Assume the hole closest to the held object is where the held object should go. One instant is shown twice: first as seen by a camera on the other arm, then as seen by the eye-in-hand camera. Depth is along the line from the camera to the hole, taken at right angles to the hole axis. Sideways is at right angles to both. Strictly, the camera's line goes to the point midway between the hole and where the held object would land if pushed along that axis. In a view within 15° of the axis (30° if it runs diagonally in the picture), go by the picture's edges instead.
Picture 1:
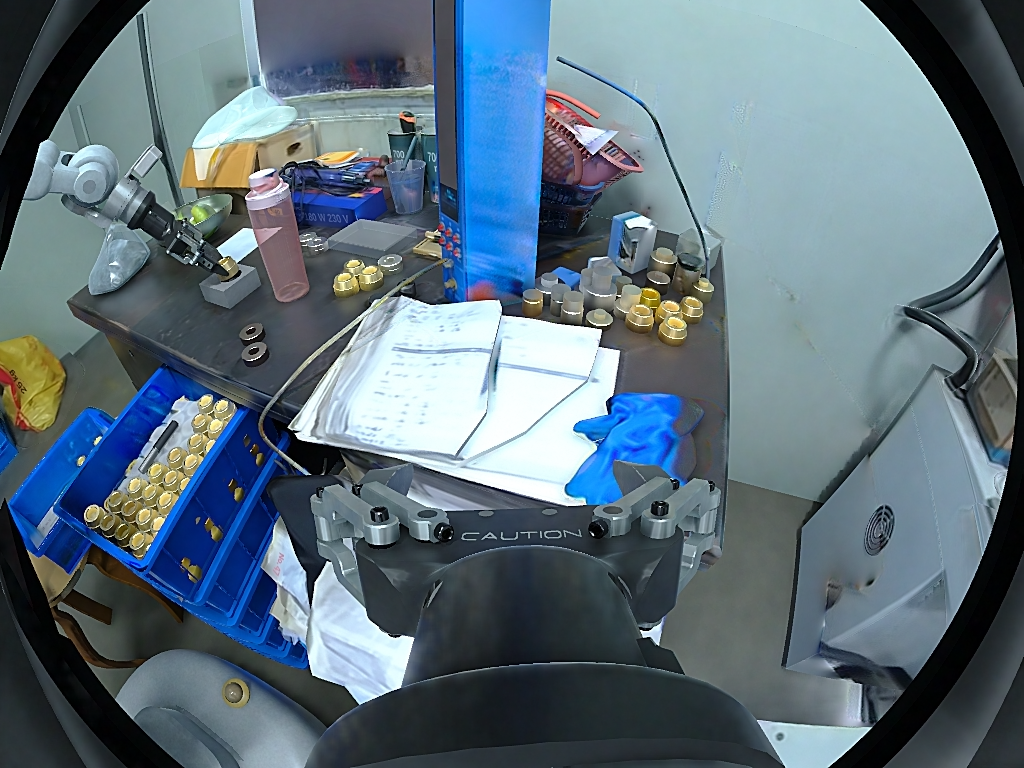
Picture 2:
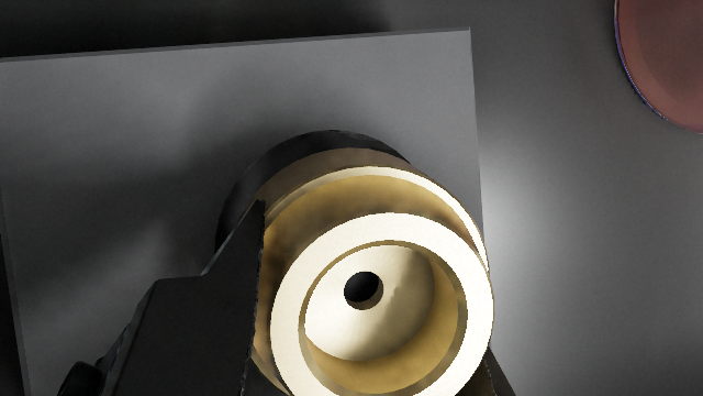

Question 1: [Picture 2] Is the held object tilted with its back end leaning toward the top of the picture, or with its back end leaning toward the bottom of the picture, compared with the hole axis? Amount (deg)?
down, 9°
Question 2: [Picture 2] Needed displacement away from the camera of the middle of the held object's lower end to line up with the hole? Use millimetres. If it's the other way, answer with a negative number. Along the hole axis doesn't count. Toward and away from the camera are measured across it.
-1.9
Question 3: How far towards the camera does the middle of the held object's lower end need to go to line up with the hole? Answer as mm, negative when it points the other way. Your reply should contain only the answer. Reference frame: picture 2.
1.9
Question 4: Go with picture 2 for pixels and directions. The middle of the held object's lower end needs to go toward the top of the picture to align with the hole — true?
yes
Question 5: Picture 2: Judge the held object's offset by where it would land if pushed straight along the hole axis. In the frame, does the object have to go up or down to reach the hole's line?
It has to go up in the frame.
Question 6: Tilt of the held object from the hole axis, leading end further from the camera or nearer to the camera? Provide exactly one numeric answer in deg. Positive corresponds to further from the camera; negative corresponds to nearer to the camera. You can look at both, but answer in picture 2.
1
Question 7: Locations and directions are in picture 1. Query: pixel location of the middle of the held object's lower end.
(229, 273)
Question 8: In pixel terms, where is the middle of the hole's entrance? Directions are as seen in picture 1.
(231, 275)
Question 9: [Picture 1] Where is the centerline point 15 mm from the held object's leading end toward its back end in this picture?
(225, 267)
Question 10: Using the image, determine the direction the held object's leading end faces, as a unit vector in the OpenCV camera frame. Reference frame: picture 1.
[0.14, 0.67, 0.73]
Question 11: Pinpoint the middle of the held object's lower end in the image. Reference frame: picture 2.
(346, 263)
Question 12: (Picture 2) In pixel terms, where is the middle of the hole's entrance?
(332, 247)
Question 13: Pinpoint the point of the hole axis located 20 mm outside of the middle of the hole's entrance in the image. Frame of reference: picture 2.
(369, 268)
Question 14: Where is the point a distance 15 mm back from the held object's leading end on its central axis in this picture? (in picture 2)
(365, 294)
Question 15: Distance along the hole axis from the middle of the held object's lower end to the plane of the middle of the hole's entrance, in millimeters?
5.4 mm
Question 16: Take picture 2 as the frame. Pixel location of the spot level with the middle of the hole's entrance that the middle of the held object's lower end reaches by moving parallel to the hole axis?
(337, 258)
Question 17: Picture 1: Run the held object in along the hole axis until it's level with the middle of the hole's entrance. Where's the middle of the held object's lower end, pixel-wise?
(230, 276)
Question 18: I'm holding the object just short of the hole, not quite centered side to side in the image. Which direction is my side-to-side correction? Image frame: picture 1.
Rightward.
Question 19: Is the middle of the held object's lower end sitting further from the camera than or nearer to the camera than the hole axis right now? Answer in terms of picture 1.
nearer
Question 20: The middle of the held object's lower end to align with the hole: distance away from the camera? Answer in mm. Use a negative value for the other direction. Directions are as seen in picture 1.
1.7
